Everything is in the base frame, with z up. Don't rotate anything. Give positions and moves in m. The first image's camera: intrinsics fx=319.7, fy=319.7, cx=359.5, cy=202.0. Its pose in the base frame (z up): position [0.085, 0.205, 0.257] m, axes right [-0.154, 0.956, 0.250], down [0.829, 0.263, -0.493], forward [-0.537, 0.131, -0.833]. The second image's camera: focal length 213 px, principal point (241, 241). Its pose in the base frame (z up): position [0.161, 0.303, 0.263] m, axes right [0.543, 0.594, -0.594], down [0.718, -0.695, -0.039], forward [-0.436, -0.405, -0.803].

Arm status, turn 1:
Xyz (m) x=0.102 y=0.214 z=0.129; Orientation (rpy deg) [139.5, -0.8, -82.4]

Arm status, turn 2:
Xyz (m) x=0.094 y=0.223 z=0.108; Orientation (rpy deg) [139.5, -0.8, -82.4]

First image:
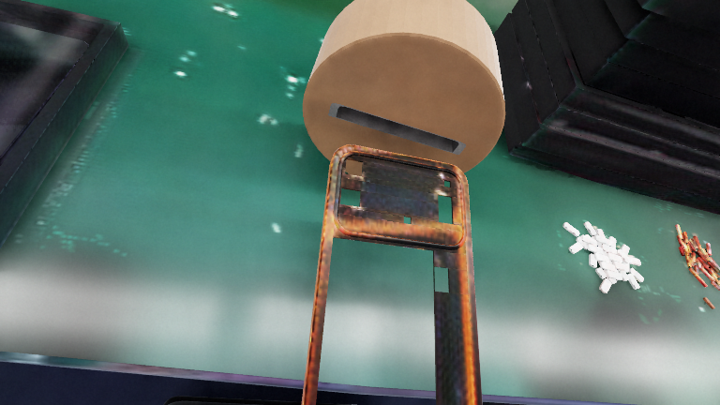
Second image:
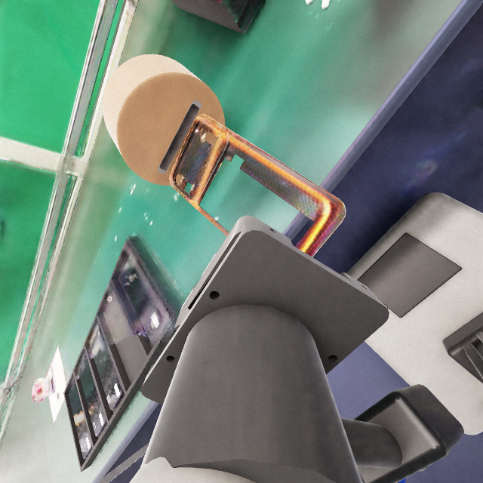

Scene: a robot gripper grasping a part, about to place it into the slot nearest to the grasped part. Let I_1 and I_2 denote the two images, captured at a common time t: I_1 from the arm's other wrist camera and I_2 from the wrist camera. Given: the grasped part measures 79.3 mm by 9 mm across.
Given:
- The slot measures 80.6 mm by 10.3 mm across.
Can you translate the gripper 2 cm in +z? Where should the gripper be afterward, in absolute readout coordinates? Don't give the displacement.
x=0.094 y=0.223 z=0.128
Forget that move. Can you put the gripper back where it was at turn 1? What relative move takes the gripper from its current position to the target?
x=0.008 y=-0.009 z=0.021
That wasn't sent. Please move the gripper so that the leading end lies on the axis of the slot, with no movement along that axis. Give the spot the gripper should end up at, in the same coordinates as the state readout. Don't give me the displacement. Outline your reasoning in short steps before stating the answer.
Now at x=0.094 y=0.223 z=0.108
Move by x=0.000 y=-0.001 z=-0.008
x: 0.094 + 0.000 = 0.094
y: 0.223 - 0.001 = 0.222
z: 0.108 - 0.008 = 0.100
Answer: x=0.094 y=0.222 z=0.100
